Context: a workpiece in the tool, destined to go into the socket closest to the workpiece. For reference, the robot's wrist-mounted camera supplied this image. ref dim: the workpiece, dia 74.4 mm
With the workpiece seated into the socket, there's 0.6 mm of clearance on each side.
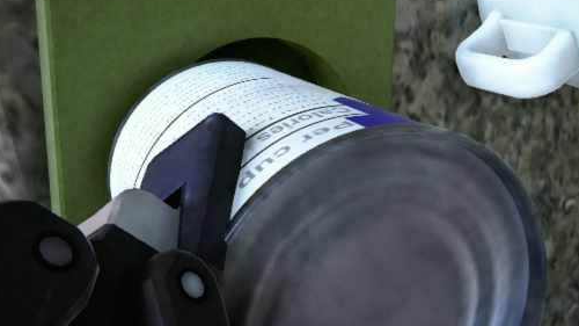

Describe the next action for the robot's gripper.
Swing the workpiece's tail end 2 degrees to the right, pivoting on its leading end. Move the workpiece 15 mm to the right and 5 mm toward the top of the picture. Then guide it straight in.
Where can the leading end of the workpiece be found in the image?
[227, 170]
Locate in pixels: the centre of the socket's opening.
[261, 146]
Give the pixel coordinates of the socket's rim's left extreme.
[150, 162]
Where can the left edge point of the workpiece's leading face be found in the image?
[107, 188]
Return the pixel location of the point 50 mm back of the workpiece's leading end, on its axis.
[277, 218]
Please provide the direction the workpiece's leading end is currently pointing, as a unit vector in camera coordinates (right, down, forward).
[-0.45, -0.18, 0.87]
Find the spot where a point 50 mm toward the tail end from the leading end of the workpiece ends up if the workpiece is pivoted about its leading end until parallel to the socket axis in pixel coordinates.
[285, 223]
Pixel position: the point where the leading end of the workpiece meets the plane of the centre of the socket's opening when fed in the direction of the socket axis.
[221, 165]
